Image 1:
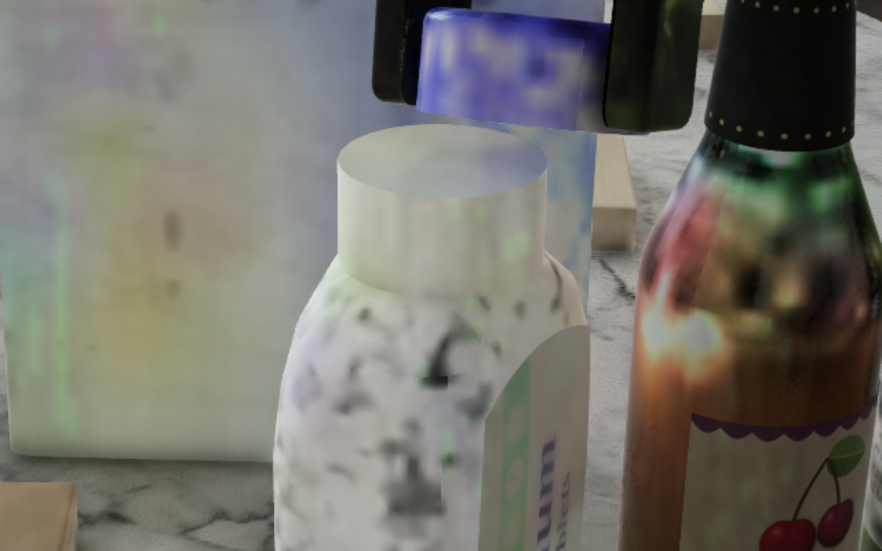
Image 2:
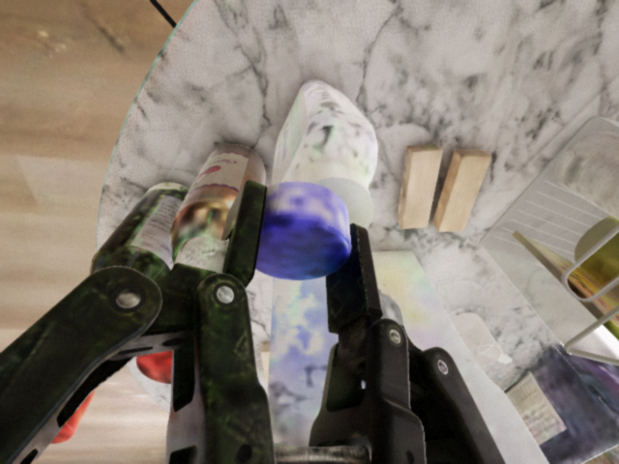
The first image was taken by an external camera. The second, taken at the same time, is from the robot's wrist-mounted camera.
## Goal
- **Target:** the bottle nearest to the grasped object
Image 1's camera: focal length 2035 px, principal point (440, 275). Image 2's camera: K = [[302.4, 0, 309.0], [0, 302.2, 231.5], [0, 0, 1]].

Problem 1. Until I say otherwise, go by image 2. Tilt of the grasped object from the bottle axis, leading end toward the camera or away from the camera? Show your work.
Leading end at (297, 218)
10 mm back along its center line: (296, 238)
If it were straight, that would be at (297, 233)
The difference has a component of 6.5 px away from the camera
At about 2.23 px/mm, that's 6.5 / 2.23 = 2.9 mm
Its tail end leans asin(2.9 / 10) = 17° that way, so its leading end points toward the camera
=> Toward
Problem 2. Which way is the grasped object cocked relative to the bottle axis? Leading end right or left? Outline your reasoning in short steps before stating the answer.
Leading end at (297, 218)
10 mm back along its center line: (296, 238)
If it were straight, that would be at (297, 233)
The difference has a component of 2.9 px left
At about 2.74 px/mm, that's 2.9 / 2.74 = 1.1 mm
Its tail end leans asin(1.1 / 10) = 6° that way, so its leading end points right
=> Right
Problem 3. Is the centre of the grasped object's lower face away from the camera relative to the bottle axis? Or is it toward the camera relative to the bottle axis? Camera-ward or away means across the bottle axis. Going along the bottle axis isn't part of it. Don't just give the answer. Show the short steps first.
Image 2: leading end at (297, 218), bottle at (332, 216)
Image 1: leading end at (532, 123), bottle at (442, 158)
Let g be the gap along the axis, d the offset away from image 2's camera, and s the offset to the right in image 2
s ≈ -14.1 mm
In image 2 it looks -2.2 mm out along the axis: 0.54 g + 0.83 d + 0.08 s = -2.2
In image 1 it looks 6.4 mm out along the axis: 0.93 g + 0.35 d - 0.05 s = 6.4
Solving: g = 8.8 mm, d = -7.0 mm
=> Toward
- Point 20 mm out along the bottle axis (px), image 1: (445, 46)
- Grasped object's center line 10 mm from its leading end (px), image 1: (539, 63)
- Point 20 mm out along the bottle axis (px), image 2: (338, 245)
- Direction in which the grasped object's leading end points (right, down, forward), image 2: [0.02, -0.80, 0.61]
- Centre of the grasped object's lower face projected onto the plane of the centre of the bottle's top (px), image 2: (296, 206)
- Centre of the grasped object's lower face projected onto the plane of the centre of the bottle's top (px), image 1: (530, 171)
